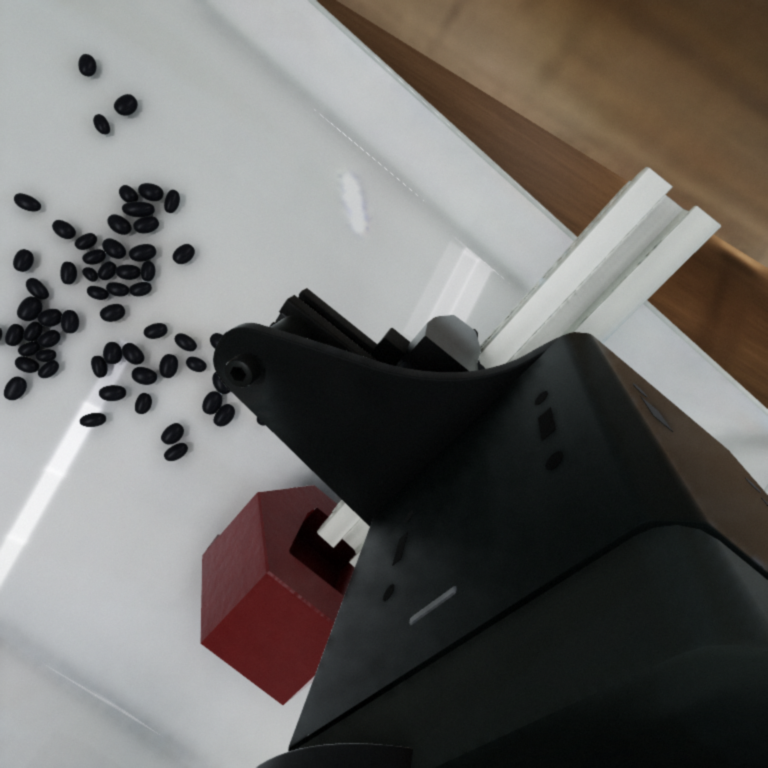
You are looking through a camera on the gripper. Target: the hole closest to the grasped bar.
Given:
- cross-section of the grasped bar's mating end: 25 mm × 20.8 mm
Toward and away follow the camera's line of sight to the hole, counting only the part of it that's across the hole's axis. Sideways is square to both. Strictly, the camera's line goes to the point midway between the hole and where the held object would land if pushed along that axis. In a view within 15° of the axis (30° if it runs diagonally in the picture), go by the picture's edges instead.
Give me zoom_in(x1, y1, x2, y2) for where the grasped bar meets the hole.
zoom_in(250, 450, 410, 610)
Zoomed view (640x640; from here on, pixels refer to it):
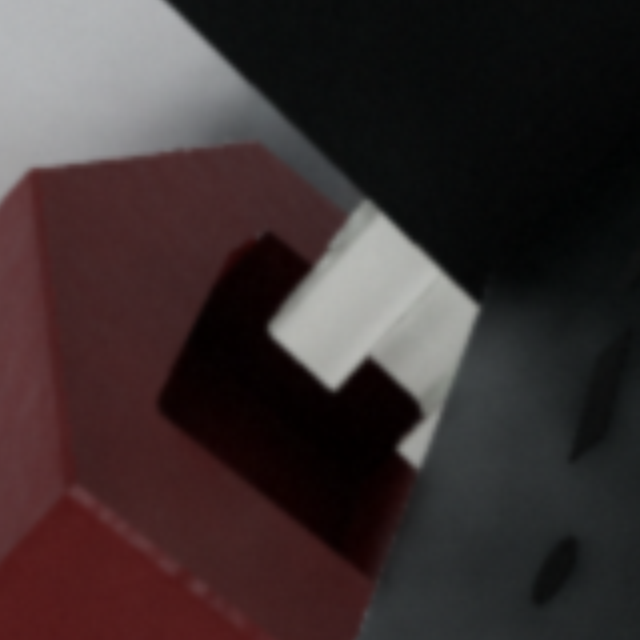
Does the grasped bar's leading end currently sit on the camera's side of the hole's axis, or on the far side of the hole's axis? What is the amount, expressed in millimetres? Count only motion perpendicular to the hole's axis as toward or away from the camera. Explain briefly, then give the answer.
Leading end at [416, 344], hole at [322, 395]
Gap along the axis ≈ 7.9 mm
Pushed straight in, it lands at [354, 407]
Its miss has a component of 15.8 px away from the camera
Scale that way ≈ 7.0 px/mm
Offset = 15.8 / 7.0 = 2.3 mm
So: Far side, 2.3 mm
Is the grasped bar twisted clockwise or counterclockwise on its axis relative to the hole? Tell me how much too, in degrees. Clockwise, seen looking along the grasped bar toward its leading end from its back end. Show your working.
Across its leading end, its midline runs from [319, 256] to [514, 432]
Matched to the hole, that would run from [313, 266] to [518, 420]
So it's rolled about 8° clockwise
So: Clockwise, 8°
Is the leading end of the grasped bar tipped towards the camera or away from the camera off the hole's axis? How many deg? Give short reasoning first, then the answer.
Leading end at [416, 344]
10 mm back along its center line: [492, 264]
If it were straight, that would be at [497, 261]
The difference has a component of 5.2 px towards the camera
At about 5.77 px/mm, that's 5.2 / 5.77 = 0.9 mm
Its back end leans asin(0.9 / 10) = 5° that way, so its leading end points away from the camera
So: Away, 5°
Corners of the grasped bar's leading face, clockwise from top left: [372, 188], [552, 350], [469, 529], [257, 336]
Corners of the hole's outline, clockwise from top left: [248, 213], [460, 385], [411, 612], [153, 407]
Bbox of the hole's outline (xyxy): [153, 213, 460, 612]
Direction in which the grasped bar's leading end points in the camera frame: [-0.61, 0.73, 0.31]
